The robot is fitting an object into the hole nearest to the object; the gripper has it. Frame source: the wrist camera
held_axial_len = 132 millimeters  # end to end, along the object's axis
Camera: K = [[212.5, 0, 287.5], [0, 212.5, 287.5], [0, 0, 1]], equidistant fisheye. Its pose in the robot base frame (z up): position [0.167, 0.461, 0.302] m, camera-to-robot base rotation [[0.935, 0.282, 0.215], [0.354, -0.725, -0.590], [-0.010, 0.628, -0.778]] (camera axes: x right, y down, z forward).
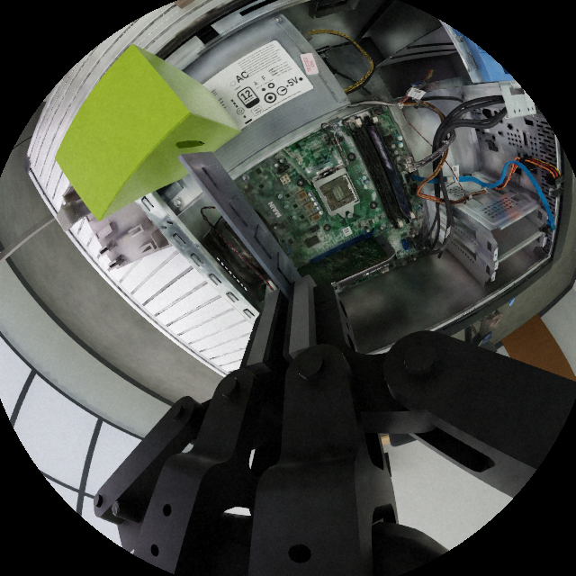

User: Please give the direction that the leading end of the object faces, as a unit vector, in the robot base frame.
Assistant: [-0.78, 0.62, 0.00]

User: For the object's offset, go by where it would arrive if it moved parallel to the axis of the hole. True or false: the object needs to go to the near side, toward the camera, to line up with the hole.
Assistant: False

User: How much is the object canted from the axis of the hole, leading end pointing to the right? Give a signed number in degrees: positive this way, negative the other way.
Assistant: +0.7

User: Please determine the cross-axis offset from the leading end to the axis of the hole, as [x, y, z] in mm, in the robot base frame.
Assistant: [-3.4, -4.4, -16.4]

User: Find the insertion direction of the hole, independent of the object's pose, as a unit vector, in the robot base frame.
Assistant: [-0.79, 0.61, 0.00]

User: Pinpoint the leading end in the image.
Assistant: [197, 153]

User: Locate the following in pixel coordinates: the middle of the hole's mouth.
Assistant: [191, 144]

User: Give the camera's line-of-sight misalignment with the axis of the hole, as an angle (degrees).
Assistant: 75.6 degrees

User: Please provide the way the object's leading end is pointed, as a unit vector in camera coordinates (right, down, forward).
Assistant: [-0.51, -0.67, -0.54]

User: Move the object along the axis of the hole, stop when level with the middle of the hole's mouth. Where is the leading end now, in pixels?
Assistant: [183, 135]

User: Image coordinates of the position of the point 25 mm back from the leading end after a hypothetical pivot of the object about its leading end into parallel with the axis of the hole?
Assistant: [241, 211]
